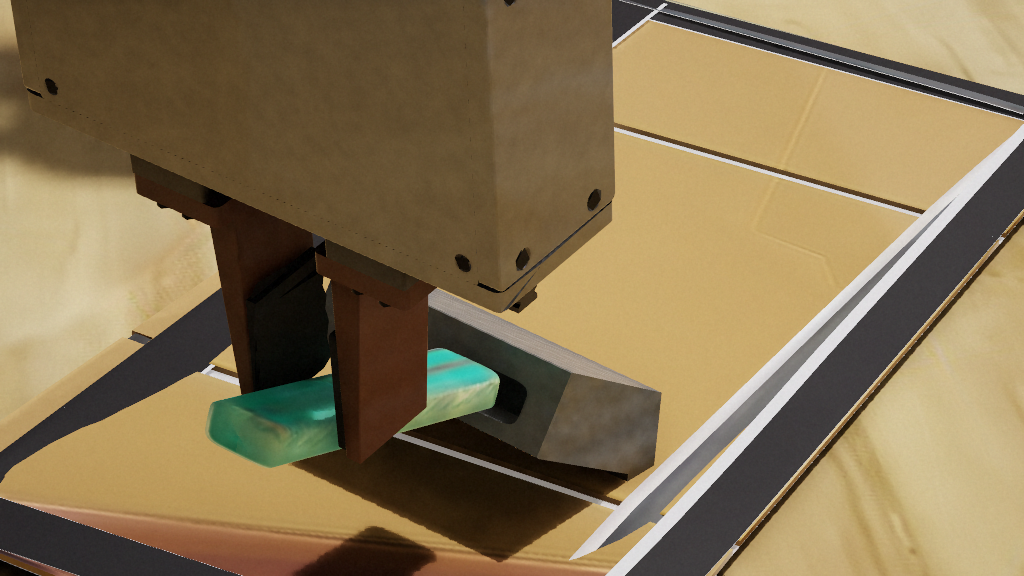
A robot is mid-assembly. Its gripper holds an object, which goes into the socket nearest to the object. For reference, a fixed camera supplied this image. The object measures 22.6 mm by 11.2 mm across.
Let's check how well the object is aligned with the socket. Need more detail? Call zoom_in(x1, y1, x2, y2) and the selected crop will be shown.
zoom_in(310, 230, 600, 520)
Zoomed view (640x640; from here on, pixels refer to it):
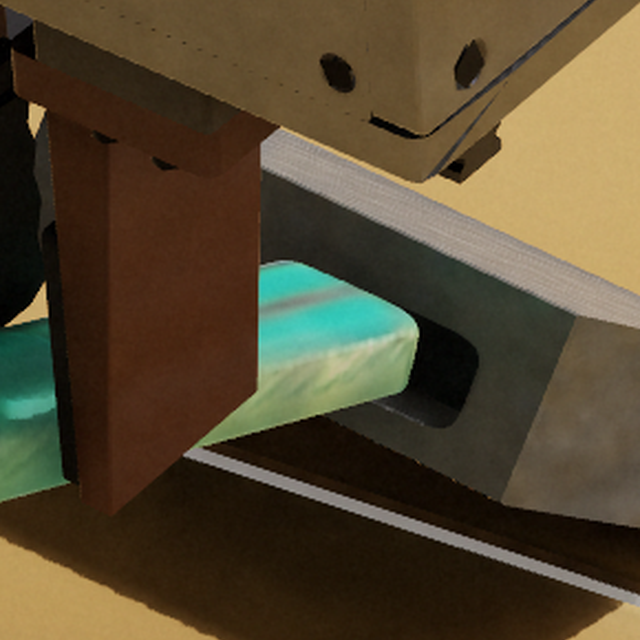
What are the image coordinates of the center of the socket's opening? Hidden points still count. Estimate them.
(391, 356)
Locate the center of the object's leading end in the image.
(346, 324)
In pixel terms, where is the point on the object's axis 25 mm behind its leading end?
(225, 355)
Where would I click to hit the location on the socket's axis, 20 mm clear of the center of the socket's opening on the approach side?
(309, 340)
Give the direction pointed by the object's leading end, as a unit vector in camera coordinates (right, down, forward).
[0.55, -0.12, 0.82]
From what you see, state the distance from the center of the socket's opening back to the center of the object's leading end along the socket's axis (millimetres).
9.2 mm
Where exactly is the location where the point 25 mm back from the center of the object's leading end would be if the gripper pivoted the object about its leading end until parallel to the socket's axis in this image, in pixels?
(241, 303)
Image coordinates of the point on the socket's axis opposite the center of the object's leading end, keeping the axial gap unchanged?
(354, 349)
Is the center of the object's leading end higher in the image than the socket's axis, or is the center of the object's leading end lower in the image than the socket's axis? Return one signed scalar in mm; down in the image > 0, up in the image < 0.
-2.7
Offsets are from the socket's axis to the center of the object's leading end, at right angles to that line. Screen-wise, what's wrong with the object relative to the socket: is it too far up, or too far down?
It's too far up on the screen.
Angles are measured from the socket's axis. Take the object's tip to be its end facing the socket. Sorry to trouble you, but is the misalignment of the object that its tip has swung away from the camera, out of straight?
No
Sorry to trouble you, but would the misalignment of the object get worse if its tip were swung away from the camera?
No
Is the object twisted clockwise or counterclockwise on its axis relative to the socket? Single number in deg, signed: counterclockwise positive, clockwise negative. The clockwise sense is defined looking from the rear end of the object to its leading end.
0.5
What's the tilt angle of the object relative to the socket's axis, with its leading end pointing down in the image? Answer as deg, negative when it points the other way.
-14.9
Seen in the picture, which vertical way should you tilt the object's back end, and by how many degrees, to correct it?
Up, 14.9°
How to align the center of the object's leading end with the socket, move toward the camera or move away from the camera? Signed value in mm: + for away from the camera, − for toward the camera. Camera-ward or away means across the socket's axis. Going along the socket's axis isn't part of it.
-1.8
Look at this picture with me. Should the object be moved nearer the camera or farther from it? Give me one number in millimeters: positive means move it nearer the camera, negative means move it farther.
+1.8 mm
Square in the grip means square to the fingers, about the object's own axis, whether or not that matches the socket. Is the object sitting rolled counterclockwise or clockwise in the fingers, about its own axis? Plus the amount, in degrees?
Clockwise, 0.8 degrees
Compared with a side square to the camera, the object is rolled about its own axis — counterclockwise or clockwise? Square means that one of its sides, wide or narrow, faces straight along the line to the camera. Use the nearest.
Clockwise
